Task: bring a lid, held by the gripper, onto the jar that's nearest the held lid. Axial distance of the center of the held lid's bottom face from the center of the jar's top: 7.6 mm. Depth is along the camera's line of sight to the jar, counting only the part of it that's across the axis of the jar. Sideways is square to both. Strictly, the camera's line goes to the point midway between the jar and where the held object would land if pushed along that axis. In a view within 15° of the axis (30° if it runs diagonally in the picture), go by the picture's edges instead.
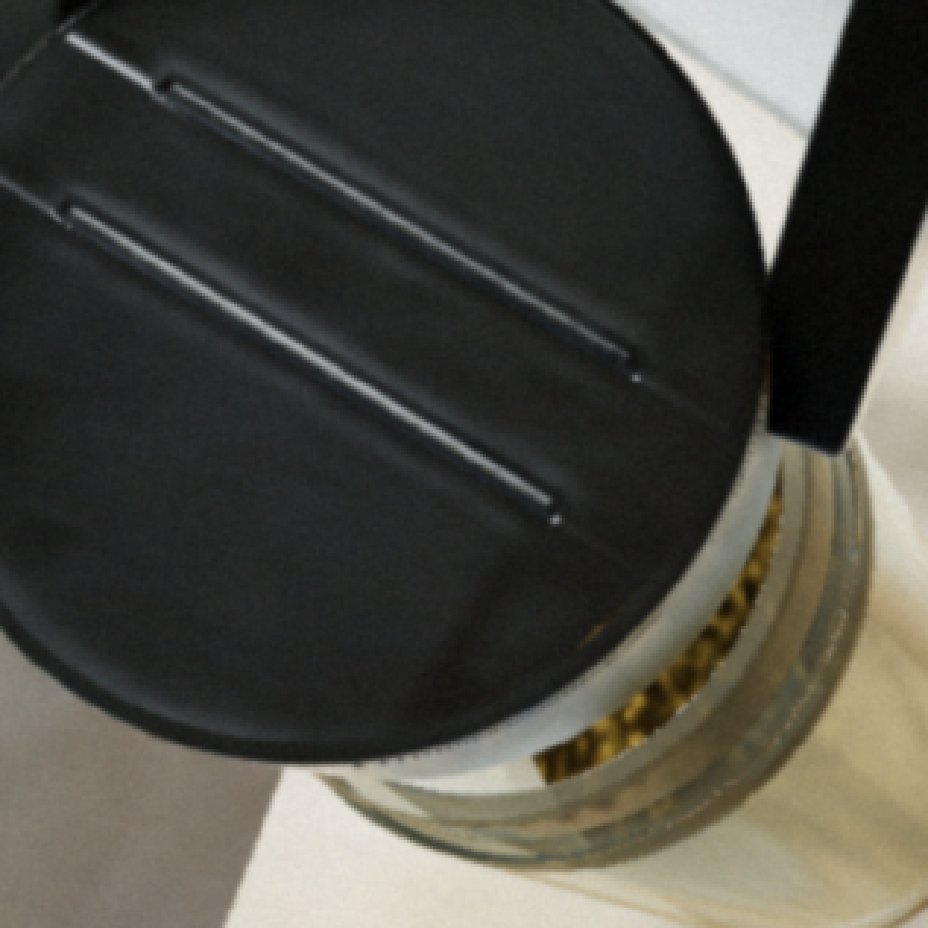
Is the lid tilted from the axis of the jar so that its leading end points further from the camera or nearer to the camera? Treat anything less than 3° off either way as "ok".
Further
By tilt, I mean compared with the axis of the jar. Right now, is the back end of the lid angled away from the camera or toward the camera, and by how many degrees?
Toward the camera, 14.5 degrees
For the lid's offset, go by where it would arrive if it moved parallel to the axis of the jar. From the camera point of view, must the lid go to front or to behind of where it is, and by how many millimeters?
To front, 5.4 mm
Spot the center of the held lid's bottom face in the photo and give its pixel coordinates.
(410, 400)
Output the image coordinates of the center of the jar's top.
(495, 500)
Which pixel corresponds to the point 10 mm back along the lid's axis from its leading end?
(371, 362)
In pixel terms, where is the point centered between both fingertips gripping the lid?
(453, 261)
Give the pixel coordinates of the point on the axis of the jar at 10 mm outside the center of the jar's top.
(434, 452)
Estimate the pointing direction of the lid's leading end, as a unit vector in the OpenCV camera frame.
[0.03, 0.18, 0.98]
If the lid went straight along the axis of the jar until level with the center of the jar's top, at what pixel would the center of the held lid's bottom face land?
(457, 438)
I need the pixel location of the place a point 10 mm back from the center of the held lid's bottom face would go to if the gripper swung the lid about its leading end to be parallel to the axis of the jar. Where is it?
(339, 342)
